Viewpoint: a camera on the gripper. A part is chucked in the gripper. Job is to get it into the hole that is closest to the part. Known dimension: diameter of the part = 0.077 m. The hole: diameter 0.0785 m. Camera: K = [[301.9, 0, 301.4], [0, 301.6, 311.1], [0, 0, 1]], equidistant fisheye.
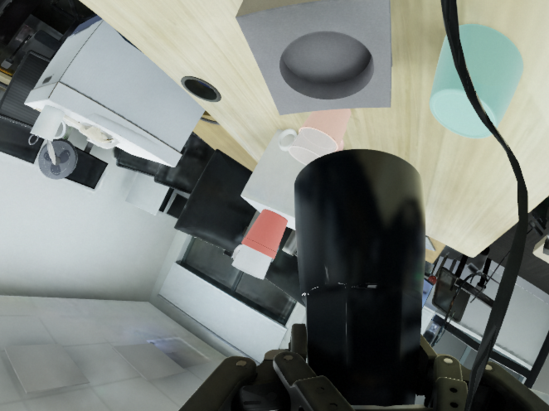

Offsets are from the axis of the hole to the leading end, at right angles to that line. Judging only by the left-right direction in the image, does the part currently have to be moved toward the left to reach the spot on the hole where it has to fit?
Yes
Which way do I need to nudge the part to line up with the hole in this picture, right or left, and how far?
Left, 19.6 mm
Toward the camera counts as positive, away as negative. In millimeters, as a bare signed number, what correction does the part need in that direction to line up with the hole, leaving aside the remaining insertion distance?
-6.0
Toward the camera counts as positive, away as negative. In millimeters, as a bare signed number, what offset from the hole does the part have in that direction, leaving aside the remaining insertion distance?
6.0
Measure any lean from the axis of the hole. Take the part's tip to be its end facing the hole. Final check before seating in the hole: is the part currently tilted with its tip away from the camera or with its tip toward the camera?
It is tilted with its tip 3° away from the camera.
